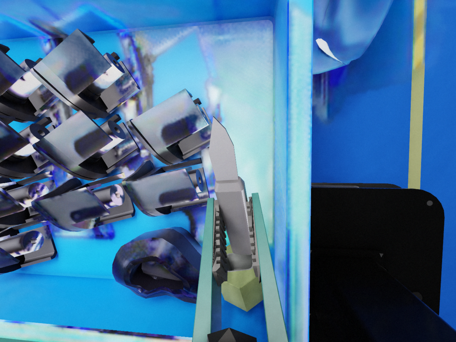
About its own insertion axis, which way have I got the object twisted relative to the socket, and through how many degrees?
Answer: Clockwise, through 7 degrees.
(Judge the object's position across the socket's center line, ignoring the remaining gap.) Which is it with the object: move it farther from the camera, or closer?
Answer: Move it closer to the camera, 5.3 mm.
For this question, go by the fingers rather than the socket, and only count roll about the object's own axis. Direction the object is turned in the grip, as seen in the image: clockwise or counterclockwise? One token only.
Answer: clockwise
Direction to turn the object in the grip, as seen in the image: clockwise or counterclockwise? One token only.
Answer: counterclockwise
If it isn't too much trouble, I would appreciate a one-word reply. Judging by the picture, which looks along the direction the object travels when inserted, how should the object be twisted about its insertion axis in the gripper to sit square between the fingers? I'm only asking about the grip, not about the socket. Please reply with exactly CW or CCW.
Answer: CCW
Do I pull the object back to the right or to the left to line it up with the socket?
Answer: left
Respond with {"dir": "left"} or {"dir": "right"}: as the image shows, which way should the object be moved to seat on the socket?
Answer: {"dir": "left"}
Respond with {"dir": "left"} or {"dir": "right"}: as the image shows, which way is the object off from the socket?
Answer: {"dir": "right"}
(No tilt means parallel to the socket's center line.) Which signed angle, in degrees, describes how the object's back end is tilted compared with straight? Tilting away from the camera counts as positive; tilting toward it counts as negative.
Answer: -5°
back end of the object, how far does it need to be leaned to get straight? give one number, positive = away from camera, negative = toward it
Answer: +5°
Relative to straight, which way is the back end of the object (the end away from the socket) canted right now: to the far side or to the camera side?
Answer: Camera side
